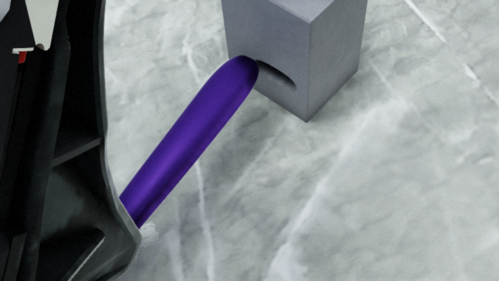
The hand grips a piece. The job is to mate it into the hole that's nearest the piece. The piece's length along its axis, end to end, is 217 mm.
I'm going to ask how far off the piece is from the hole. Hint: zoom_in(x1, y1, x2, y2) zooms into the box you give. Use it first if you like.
zoom_in(130, 0, 370, 240)
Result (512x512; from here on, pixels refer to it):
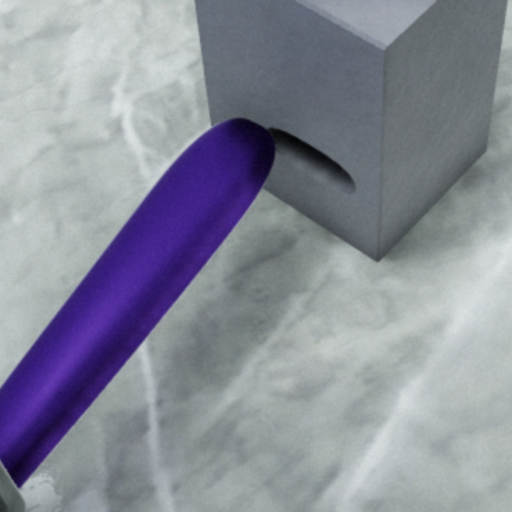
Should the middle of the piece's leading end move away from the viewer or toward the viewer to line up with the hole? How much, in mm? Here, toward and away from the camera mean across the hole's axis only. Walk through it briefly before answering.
Leading end at (255, 125), hole at (309, 160)
Gap along the axis ≈ 7.3 mm
Pushed straight in, it lands at (281, 102)
Its miss has a component of 18.3 px toward the viewer
Scale that way ≈ 2.58 px/mm
Offset = 18.3 / 2.58 = 7.1 mm
Answer: away, 7.1 mm
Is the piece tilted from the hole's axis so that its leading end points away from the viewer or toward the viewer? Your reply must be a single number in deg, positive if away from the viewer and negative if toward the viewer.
+4
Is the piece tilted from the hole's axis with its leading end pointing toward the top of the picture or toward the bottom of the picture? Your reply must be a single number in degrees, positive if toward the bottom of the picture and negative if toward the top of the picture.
-8
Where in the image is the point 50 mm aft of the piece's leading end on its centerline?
(96, 327)
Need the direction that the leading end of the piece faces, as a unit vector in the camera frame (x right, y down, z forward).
[0.53, -0.73, 0.43]
